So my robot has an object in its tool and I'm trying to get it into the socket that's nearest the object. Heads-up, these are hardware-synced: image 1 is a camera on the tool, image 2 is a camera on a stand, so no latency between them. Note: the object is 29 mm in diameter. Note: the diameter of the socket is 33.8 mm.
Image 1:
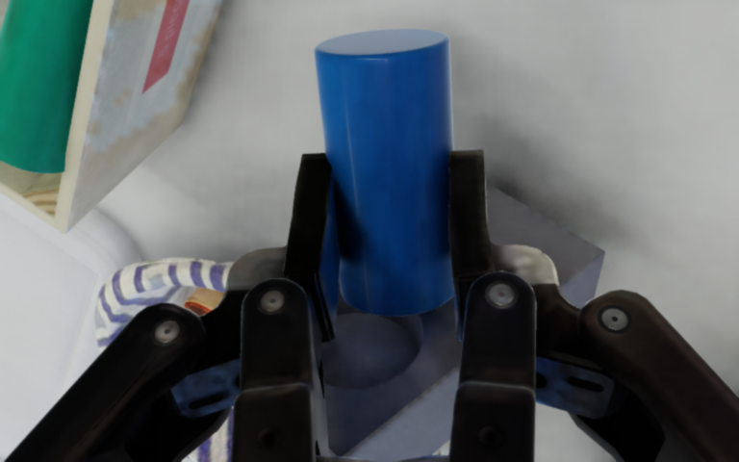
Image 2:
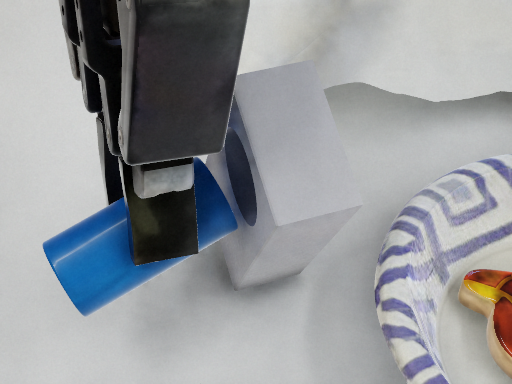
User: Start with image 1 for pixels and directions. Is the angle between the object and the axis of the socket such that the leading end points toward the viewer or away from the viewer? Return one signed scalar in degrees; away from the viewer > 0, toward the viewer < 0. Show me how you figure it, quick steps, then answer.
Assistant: Leading end at [399, 287]
50 mm back along its center line: [384, 86]
If it were straight, that would be at [400, 112]
The difference has a component of 35.0 px away from the viewer
At about 2.48 px/mm, that's 35.0 / 2.48 = 14.1 mm
Its back end leans asin(14.1 / 50) = 16° that way, so its leading end points toward the viewer
So: -16
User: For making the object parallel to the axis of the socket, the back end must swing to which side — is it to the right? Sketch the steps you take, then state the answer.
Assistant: Leading end at [399, 287]
50 mm back along its center line: [384, 86]
If it were straight, that would be at [400, 112]
The difference has a component of 13.8 px to the left
At about 4.74 px/mm, that's 13.8 / 4.74 = 2.9 mm
Its back end leans asin(2.9 / 50) = 3° that way, so its leading end points to the right
So: yes
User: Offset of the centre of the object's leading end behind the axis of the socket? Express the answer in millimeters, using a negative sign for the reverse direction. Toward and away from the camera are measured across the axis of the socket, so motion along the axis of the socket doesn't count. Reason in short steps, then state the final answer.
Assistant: Image 1: leading end at [399, 287], socket at [353, 331]
Image 2: leading end at [217, 192], socket at [240, 177]
Let g be the gap along the axis, d the offset away from image 1's camera, and s the offset to the right in image 1
s ≈ 11.4 mm
In image 1 it looks 10.2 mm out along the axis: 0.66 g + 0.75 d - 0.03 s = 10.2
In image 2 it looks 8.9 mm out along the axis: 0.98 g + 0.09 d + 0.2 s = 8.9
Solving: g = 5.9 mm, d = 8.8 mm
So: +8.8
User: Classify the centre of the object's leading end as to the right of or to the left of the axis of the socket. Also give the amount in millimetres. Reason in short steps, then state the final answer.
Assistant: Leading end at [399, 287], socket at [353, 331]
Gap along the axis ≈ 5.9 mm
Pushed straight in, it lands at [399, 303]
Its miss has a component of 46.2 px to the right
Scale that way ≈ 4.05 px/mm
Offset = 46.2 / 4.05 = 11.4 mm
So: 11.4 mm right
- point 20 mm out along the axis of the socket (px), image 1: [350, 272]
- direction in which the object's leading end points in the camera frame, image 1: [0.08, 0.91, 0.41]
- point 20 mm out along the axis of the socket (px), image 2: [182, 190]
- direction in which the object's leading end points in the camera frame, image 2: [0.86, -0.49, 0.16]
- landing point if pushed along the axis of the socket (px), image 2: [233, 188]
